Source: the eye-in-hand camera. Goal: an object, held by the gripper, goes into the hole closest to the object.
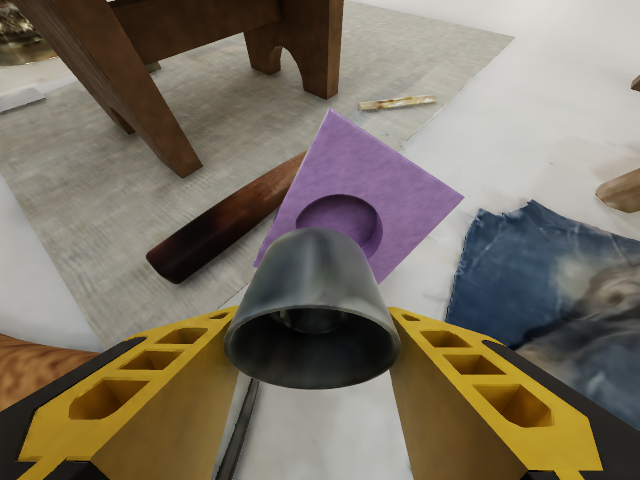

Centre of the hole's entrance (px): (337, 236)
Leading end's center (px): (315, 267)
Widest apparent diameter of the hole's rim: 90 px
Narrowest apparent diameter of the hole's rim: 76 px
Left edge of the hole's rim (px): (293, 238)
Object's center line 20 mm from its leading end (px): (314, 300)
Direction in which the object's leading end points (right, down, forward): [0.00, -0.60, 0.80]
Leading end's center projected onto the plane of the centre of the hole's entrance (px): (316, 232)
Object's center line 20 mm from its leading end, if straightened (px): (314, 298)
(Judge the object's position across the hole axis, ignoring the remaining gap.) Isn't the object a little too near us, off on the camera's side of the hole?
Yes
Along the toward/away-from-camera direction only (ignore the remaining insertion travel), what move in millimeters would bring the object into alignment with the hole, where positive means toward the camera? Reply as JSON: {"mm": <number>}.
{"mm": -4}
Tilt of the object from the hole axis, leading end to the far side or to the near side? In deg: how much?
4° to the near side
